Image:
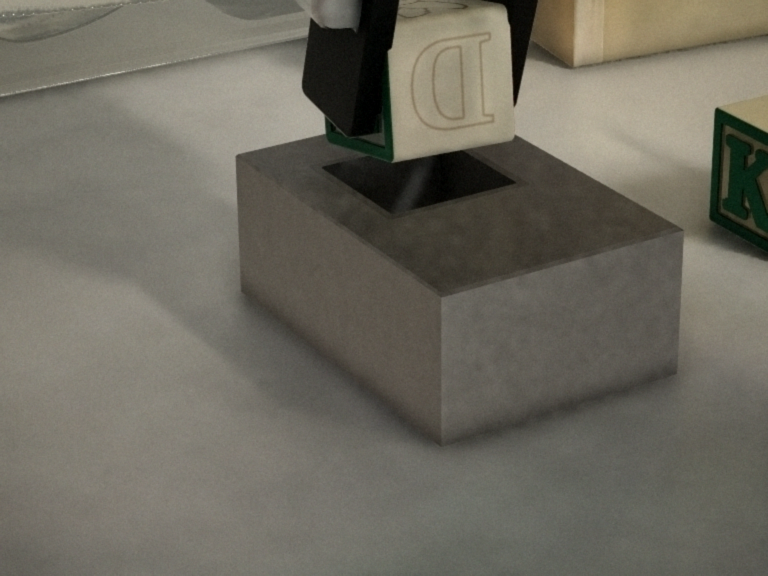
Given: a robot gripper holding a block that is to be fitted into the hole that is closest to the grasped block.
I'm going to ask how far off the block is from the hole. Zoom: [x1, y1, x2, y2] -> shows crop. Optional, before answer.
[260, 0, 660, 400]
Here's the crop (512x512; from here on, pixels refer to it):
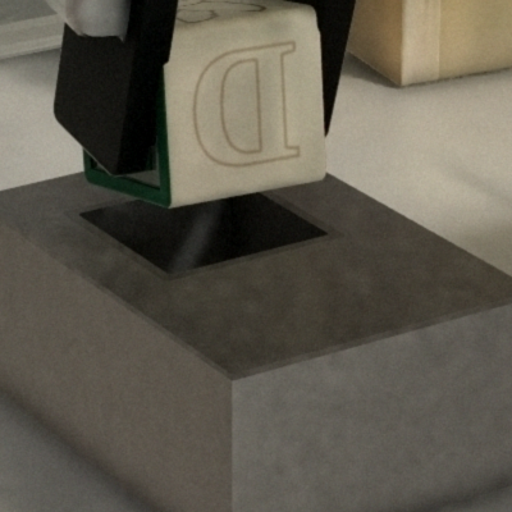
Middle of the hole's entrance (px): (202,224)
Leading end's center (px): (204,182)
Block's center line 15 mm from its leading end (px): (199,94)
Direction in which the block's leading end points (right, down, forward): [0.06, 0.96, 0.27]
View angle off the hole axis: 67°
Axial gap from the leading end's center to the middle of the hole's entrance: 7.4 mm
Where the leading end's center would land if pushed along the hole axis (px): (204,222)
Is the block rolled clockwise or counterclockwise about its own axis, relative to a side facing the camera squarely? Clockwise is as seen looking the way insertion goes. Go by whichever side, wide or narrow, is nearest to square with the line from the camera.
Counterclockwise
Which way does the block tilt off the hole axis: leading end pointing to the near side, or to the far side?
Near side
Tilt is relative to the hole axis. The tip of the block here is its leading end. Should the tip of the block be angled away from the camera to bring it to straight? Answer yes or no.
yes
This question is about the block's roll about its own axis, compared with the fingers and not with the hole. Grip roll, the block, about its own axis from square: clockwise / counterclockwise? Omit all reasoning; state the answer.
Clockwise
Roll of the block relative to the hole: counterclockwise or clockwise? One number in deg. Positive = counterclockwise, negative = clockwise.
-1
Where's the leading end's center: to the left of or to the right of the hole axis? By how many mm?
0.4 mm right
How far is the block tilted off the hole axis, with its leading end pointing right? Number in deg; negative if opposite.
3
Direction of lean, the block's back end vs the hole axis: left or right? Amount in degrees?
3° left
